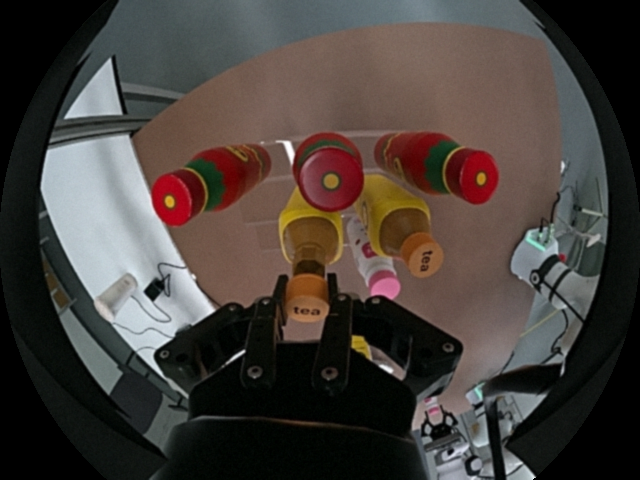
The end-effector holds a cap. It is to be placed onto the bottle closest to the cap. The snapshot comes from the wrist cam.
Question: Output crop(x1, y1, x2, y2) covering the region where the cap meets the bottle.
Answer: crop(260, 230, 360, 330)
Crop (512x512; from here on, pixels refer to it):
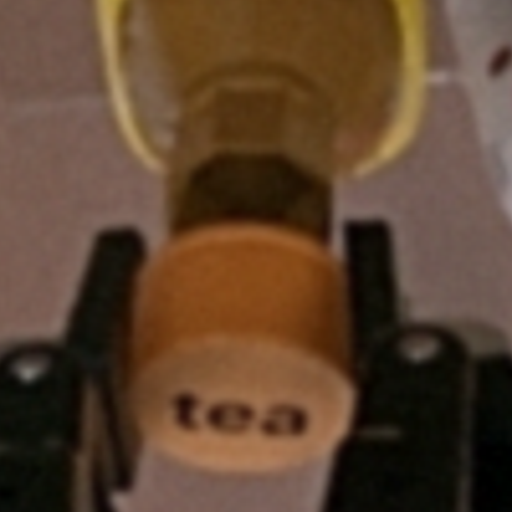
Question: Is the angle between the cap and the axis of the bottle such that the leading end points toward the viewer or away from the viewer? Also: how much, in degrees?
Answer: toward, 11°
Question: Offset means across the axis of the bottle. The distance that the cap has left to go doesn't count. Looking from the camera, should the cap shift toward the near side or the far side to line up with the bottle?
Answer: Near side
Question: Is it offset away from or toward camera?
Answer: Away
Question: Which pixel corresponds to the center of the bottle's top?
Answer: (248, 214)
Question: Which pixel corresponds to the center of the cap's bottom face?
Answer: (245, 293)
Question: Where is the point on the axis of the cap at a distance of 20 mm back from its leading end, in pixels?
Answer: (242, 408)
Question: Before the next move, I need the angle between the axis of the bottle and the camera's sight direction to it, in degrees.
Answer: 34°
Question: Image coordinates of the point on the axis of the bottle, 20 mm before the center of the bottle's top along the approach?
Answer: (241, 300)
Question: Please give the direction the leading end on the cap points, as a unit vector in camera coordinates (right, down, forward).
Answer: [-0.02, -0.61, 0.80]
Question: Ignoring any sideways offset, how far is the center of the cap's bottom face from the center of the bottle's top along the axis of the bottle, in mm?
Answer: 7.3 mm
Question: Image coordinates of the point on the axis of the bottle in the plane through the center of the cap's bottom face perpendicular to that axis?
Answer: (246, 244)
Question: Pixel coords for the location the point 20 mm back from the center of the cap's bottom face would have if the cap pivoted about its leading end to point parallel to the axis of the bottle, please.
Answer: (238, 387)
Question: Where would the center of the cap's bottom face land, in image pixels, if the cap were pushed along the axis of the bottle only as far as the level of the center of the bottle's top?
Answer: (247, 263)
